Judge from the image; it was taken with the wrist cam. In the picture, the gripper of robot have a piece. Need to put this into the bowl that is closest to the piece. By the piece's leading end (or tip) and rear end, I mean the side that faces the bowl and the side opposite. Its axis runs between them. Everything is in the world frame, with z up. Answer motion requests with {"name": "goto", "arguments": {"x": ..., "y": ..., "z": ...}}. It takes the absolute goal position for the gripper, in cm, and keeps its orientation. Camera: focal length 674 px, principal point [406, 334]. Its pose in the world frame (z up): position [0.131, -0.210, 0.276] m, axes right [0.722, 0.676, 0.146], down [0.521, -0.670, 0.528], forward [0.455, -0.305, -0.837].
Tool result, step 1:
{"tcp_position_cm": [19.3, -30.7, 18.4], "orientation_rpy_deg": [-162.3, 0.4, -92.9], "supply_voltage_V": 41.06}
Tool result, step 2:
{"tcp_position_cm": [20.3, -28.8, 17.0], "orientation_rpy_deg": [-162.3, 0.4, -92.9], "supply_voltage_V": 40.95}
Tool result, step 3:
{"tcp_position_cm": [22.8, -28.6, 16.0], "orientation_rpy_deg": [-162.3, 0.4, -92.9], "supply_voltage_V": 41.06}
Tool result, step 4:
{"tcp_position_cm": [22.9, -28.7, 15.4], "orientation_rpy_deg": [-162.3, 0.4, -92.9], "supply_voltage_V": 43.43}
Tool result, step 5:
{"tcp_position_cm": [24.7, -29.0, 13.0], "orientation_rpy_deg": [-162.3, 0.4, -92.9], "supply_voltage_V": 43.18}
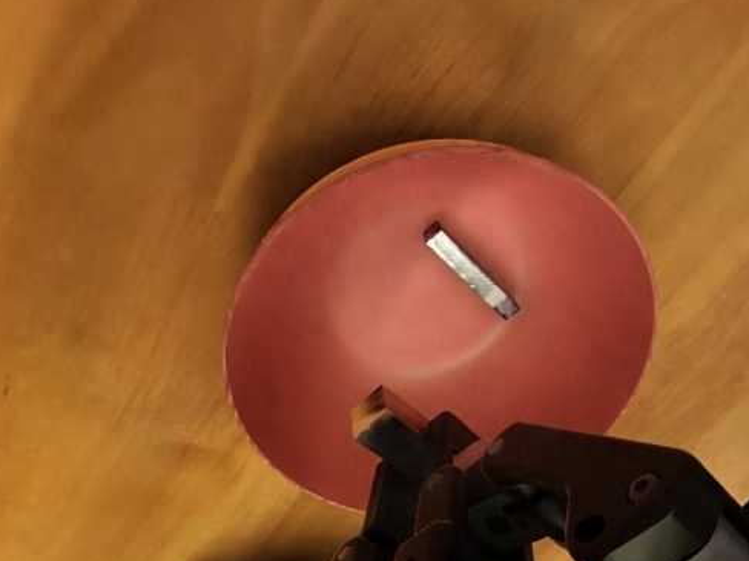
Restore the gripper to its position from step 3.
{"name": "goto", "arguments": {"x": 22.8, "y": -28.6, "z": 16.0}}
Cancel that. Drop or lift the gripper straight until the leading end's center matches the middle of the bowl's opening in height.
{"name": "goto", "arguments": {"x": 24.7, "y": -29.0, "z": 7.1}}
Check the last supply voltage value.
43.18 V
